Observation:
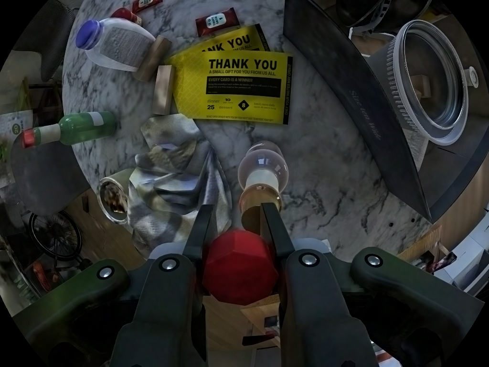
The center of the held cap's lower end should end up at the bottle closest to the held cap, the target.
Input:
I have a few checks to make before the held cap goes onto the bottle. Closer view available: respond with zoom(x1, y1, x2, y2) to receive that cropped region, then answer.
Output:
zoom(180, 180, 310, 310)
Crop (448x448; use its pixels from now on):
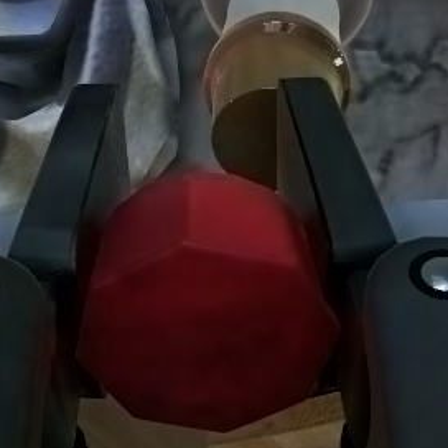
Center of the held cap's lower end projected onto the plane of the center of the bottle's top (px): [233, 133]

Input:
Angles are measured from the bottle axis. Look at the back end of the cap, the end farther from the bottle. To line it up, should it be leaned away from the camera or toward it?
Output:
Away

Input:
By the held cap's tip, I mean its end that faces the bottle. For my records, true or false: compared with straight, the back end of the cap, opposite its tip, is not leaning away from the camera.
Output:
True
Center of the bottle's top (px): [271, 142]
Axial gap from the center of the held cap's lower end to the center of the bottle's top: 30 mm
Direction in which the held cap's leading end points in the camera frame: [-0.03, -0.19, 0.98]
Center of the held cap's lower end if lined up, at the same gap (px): [256, 278]

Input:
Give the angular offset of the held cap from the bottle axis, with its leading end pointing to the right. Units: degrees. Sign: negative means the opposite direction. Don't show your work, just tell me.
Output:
-8

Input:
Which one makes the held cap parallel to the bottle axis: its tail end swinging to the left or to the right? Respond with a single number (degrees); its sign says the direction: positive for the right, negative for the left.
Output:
-8
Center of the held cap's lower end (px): [205, 266]

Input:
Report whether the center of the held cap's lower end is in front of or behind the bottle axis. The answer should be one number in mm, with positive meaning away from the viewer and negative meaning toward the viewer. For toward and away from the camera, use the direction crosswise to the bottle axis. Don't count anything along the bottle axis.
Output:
-1

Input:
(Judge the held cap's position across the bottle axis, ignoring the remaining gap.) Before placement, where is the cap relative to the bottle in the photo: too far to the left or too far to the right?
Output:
It's too far to the left.

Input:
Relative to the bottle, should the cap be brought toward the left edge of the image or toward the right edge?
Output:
It should be brought toward the right edge.
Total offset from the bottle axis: 6 mm
